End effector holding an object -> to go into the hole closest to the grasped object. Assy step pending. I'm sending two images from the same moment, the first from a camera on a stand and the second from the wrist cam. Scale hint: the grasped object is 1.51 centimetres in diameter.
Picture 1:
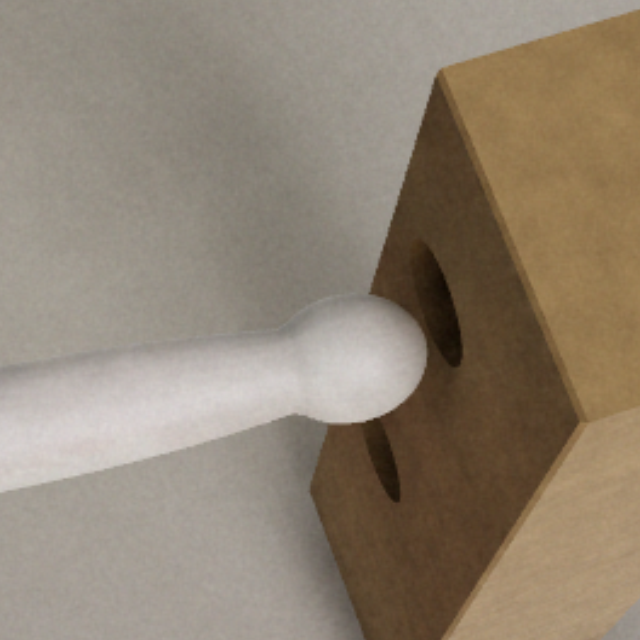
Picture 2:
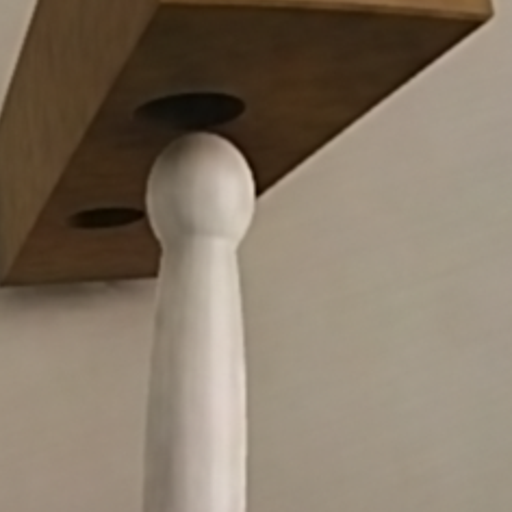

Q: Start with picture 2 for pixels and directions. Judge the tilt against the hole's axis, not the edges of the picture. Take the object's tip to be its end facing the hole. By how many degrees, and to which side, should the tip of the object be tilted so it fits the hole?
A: 7° to the left
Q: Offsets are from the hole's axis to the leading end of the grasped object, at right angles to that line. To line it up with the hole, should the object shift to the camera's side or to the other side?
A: the camera's side
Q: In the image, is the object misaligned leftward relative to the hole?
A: No
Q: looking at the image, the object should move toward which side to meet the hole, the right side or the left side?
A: the left side
